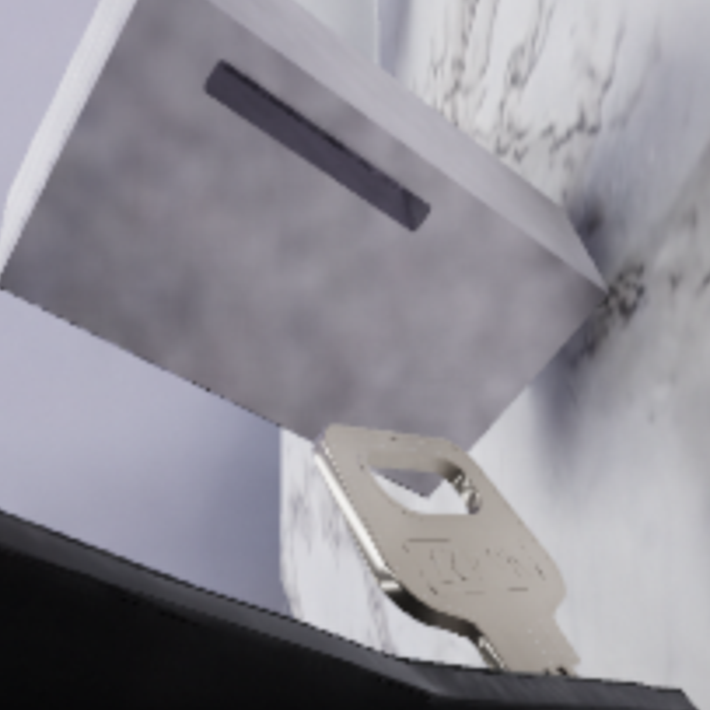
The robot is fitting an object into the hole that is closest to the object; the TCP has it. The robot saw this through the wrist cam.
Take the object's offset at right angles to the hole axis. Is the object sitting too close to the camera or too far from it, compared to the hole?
Too far
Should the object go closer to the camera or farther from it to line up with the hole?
Closer
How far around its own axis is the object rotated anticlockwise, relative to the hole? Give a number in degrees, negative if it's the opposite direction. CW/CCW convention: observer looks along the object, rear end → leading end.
-1
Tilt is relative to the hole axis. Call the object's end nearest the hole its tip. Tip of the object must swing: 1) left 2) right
2
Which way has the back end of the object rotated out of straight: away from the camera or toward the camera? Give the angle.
Away from the camera, 24°
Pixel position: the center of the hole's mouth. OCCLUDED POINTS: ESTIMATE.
(324, 152)
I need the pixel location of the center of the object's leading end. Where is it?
(387, 437)
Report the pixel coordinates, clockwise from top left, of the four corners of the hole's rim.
(219, 57), (433, 207), (414, 233), (201, 89)
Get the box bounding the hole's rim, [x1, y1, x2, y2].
[201, 57, 433, 233]
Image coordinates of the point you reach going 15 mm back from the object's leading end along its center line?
(473, 567)
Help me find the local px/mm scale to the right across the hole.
9.6
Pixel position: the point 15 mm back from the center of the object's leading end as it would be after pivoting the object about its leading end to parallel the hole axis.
(413, 547)
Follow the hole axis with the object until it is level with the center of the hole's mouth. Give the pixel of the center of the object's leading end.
(344, 260)
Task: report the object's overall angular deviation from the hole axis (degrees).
30
